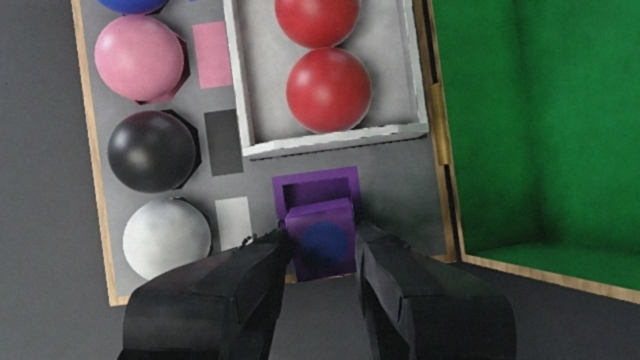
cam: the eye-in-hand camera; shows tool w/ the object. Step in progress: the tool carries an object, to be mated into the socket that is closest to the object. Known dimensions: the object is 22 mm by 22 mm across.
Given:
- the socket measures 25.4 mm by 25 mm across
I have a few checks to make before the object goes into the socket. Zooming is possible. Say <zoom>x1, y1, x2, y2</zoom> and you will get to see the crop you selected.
<zoom>180, 110, 400, 330</zoom>
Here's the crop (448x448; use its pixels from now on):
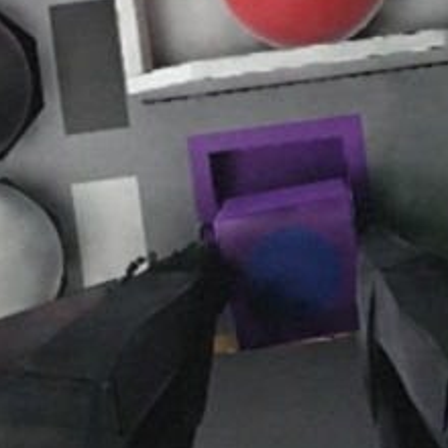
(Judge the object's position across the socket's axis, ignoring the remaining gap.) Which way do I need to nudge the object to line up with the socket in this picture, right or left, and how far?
Left, 2.0 mm
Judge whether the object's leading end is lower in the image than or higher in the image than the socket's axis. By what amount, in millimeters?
6.3 mm lower
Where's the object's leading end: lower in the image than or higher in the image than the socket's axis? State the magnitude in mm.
6.3 mm lower
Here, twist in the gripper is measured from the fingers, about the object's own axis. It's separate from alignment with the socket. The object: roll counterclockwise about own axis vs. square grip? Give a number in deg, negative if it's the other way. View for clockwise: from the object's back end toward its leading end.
11
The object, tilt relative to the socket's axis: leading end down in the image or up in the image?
up
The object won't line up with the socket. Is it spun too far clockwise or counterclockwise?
It's spun 4° too far counterclockwise.
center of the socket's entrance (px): (284, 212)
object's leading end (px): (295, 247)
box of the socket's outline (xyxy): [207, 136, 361, 288]
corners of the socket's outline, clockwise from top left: (207, 152), (345, 136), (361, 272), (222, 288)
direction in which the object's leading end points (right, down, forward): [0.02, -0.09, 1.00]
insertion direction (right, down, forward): [0.01, 0.01, 1.00]
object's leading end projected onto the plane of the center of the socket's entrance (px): (295, 246)
